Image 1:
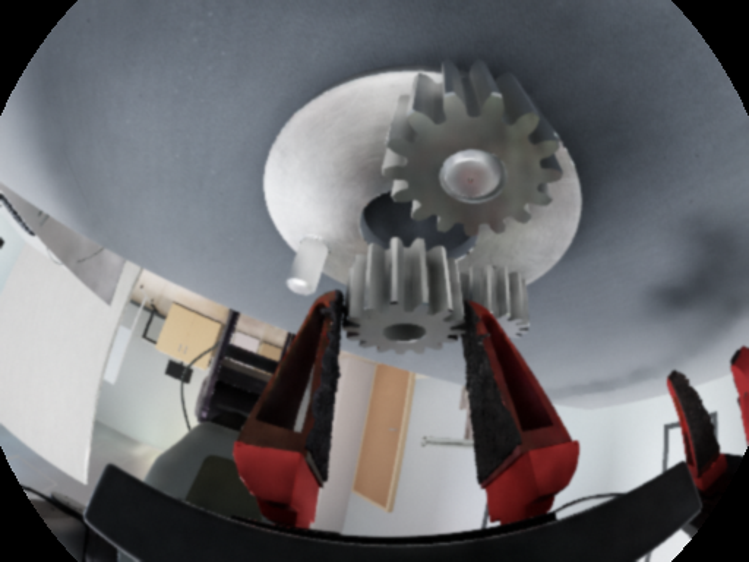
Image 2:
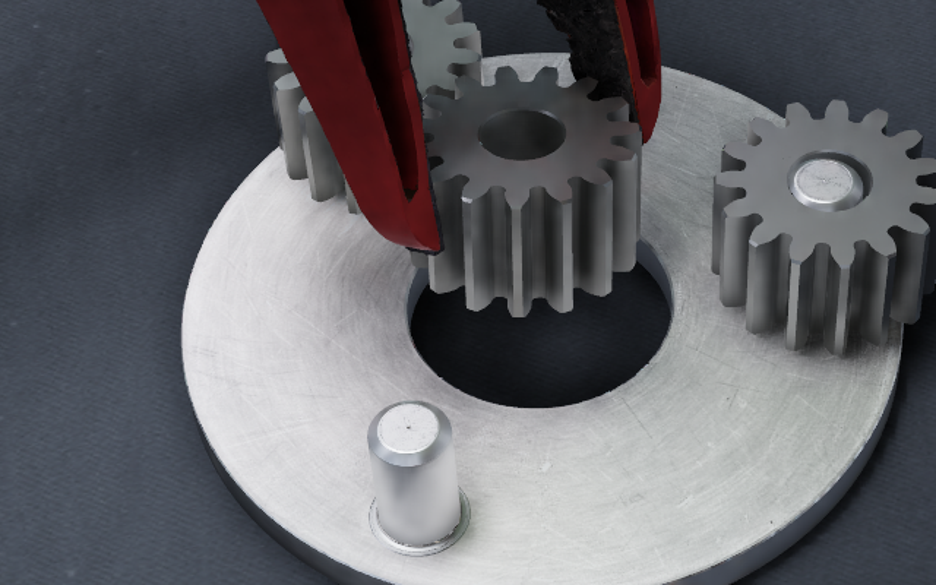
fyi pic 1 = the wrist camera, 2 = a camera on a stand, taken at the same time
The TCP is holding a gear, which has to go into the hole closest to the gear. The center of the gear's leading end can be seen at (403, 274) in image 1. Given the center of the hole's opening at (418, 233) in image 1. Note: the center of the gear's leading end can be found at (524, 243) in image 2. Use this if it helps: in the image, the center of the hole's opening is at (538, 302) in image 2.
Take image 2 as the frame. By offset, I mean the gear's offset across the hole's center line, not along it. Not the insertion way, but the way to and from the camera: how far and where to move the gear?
3.2 mm farther from the camera
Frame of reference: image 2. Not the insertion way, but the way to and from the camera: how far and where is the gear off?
3.2 mm too close to the camera
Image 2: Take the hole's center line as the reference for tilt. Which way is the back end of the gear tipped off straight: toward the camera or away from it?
The back end is tipped away from the camera.
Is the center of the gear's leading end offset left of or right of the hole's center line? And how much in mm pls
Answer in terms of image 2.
Left, 2.1 mm
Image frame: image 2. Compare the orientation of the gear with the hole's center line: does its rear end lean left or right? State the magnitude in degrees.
Right, 2°
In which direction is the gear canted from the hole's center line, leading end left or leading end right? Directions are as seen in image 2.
Left
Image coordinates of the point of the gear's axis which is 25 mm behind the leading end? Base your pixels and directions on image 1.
(404, 333)
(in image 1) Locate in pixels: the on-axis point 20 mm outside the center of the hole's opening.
(413, 273)
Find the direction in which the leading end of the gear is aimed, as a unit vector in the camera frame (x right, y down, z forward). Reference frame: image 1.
[0.05, -0.82, 0.57]
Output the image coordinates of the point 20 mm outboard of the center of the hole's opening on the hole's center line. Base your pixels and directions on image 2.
(534, 231)
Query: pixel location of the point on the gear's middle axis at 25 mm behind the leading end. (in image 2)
(522, 134)
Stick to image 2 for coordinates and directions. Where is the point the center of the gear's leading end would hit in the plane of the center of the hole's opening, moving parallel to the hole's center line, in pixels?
(528, 315)
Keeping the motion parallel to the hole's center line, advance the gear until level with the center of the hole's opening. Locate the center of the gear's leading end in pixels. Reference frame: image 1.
(409, 233)
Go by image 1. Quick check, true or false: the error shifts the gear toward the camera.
False
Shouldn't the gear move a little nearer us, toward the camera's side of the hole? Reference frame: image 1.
Yes
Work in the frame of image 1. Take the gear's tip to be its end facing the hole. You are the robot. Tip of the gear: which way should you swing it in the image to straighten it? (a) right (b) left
a
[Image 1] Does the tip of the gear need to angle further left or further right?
Further right
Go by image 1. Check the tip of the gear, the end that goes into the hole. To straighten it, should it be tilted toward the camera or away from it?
Toward the camera
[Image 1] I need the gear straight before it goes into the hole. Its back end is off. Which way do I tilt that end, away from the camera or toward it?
Away from the camera.
